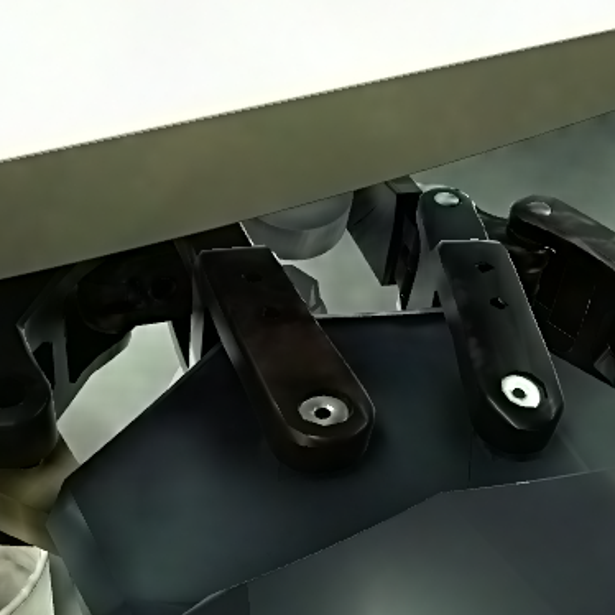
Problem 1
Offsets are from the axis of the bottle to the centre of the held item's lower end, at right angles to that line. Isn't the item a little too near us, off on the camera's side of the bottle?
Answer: No
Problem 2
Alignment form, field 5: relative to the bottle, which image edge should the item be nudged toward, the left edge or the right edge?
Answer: Left edge
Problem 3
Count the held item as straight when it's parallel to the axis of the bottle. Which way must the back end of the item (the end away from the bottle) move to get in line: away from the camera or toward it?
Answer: Away from the camera
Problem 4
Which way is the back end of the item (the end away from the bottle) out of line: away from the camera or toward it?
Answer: Toward it
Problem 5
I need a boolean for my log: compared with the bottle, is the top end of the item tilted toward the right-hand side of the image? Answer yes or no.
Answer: yes
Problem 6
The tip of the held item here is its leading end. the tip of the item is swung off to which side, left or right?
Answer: left
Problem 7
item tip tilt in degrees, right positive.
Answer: -3
